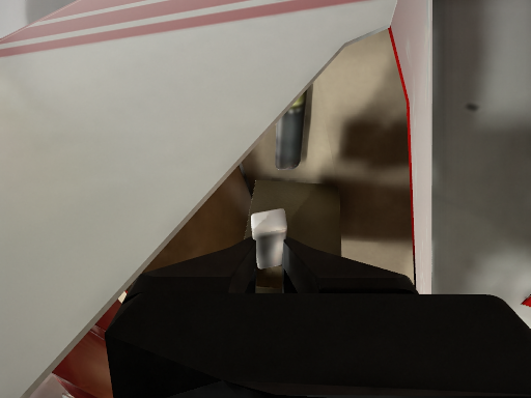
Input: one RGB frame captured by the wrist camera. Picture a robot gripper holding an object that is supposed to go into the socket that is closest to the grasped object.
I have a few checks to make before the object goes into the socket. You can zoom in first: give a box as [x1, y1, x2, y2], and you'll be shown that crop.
[210, 160, 350, 300]
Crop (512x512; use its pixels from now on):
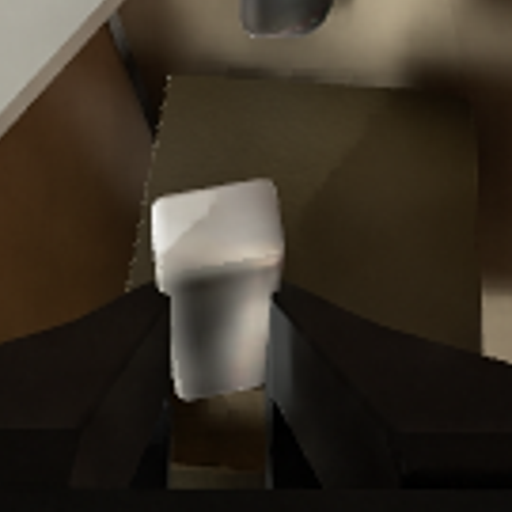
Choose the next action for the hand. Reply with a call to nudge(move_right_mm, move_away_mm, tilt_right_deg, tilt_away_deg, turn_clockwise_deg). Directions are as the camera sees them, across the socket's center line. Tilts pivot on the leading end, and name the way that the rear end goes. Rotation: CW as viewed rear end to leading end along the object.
nudge(-0.2, -3.3, 0, 7, 12)
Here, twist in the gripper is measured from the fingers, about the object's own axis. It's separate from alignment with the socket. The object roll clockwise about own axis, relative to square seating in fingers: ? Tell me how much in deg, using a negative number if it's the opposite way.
-6
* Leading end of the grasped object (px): (214, 363)
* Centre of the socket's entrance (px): (213, 425)
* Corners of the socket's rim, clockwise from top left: (165, 381), (272, 390), (264, 472), (152, 462)
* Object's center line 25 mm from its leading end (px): (213, 232)
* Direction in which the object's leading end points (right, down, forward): [0.01, 0.62, 0.78]
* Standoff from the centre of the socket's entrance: 0.007 m
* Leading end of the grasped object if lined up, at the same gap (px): (213, 388)
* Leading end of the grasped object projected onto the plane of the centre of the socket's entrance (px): (215, 401)
